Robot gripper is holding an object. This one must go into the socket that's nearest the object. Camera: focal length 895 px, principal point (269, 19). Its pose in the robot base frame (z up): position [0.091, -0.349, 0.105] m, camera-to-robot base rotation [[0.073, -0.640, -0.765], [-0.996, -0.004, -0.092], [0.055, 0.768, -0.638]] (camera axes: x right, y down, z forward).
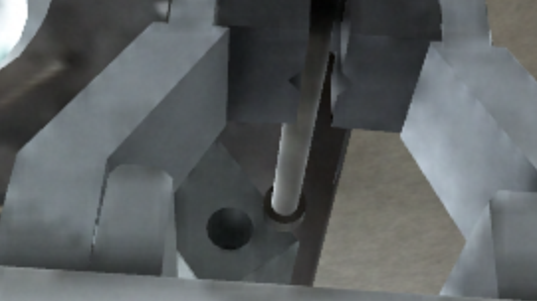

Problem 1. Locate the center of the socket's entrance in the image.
(229, 228)
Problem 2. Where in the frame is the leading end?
(283, 211)
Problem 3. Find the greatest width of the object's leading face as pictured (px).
42
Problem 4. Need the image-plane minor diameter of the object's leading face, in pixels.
40
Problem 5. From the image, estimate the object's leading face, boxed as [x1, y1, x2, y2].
[262, 191, 304, 231]
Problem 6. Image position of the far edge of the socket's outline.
(233, 207)
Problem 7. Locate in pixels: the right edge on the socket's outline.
(253, 231)
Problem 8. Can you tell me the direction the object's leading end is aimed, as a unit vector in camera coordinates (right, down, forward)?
[-0.05, 0.54, 0.84]
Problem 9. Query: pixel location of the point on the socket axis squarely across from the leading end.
(230, 219)
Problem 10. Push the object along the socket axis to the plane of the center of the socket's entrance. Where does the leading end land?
(281, 219)
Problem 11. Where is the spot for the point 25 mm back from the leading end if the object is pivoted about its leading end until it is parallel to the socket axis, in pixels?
(296, 139)
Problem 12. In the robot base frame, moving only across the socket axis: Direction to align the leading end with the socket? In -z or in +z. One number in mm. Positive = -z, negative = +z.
-1.5
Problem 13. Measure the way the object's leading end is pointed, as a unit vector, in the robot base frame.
[-0.99, -0.03, -0.12]
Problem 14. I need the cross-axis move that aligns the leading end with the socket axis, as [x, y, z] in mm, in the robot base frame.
[0.0, 9.9, 1.5]
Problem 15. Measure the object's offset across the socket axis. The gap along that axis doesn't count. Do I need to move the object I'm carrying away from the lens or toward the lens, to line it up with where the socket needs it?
I need to move it toward the lens.
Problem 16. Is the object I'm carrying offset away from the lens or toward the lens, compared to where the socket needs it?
It's offset away from the lens.
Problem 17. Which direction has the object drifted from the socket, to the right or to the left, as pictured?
It has drifted to the right.
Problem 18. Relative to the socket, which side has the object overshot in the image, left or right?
Right
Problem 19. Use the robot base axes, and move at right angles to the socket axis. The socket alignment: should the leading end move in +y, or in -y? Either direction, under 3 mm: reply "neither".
+y
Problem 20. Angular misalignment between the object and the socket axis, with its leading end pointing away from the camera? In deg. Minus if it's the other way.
+7
